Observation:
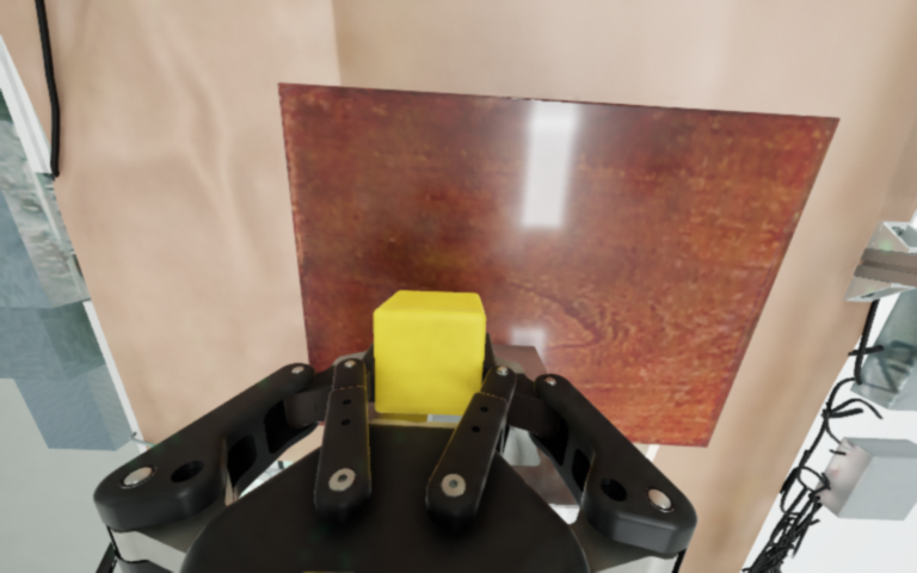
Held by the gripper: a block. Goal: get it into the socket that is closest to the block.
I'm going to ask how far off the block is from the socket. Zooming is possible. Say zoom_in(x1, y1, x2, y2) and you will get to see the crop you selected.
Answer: zoom_in(220, 213, 580, 573)
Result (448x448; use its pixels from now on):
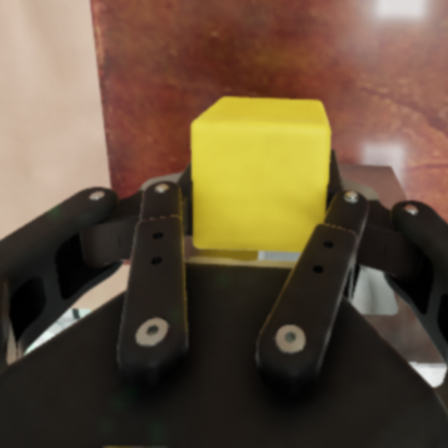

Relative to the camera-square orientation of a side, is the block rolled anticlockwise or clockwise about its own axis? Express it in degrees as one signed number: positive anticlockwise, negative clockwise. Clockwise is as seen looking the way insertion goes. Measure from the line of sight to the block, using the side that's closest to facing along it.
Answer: -5

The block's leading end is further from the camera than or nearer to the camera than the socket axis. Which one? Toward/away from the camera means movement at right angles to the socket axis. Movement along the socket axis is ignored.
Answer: Further

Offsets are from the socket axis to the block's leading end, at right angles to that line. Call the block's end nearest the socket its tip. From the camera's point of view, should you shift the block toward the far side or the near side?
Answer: The near side

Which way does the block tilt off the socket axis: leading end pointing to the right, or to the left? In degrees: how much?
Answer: 0 deg

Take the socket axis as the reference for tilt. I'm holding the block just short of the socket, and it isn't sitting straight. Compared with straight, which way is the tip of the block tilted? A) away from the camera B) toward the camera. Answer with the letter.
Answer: B

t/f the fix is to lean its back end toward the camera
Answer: true

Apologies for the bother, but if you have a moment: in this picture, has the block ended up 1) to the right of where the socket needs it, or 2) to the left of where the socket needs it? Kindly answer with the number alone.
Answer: 2

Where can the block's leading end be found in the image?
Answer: (264, 219)

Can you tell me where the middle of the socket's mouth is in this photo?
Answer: (320, 256)

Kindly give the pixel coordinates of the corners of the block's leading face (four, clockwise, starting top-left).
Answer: (221, 192), (317, 195), (324, 256), (191, 251)

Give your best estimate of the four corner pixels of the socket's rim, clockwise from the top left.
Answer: (264, 214), (371, 218), (400, 315), (249, 308)

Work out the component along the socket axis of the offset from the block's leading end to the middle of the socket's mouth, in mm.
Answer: 5.9 mm

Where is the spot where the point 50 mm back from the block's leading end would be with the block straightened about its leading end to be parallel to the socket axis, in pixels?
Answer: (266, 114)

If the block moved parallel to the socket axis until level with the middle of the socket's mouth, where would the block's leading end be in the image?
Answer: (264, 230)
